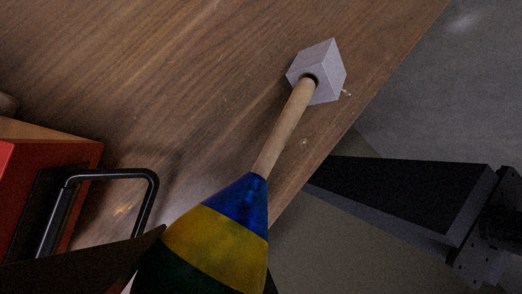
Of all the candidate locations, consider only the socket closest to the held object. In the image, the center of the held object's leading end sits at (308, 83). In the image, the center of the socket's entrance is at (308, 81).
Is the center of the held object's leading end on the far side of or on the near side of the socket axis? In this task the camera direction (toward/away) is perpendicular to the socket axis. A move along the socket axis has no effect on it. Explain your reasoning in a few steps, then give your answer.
Leading end at (308, 83), socket at (308, 81)
Gap along the axis ≈ 7.4 mm
Pushed straight in, it lands at (310, 78)
Its miss has a component of 4.1 px to the near side
Scale that way ≈ 0.92 px/mm
Offset = 4.1 / 0.92 = 4.5 mm
Final answer: near side
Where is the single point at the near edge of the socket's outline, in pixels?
(311, 74)
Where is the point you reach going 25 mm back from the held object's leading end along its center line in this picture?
(298, 101)
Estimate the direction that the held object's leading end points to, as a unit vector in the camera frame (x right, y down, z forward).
[0.45, -0.77, 0.46]
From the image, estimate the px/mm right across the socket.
1.1
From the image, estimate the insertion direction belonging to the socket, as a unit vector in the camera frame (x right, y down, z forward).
[0.42, -0.79, 0.45]
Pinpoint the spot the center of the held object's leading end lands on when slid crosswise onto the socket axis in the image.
(306, 86)
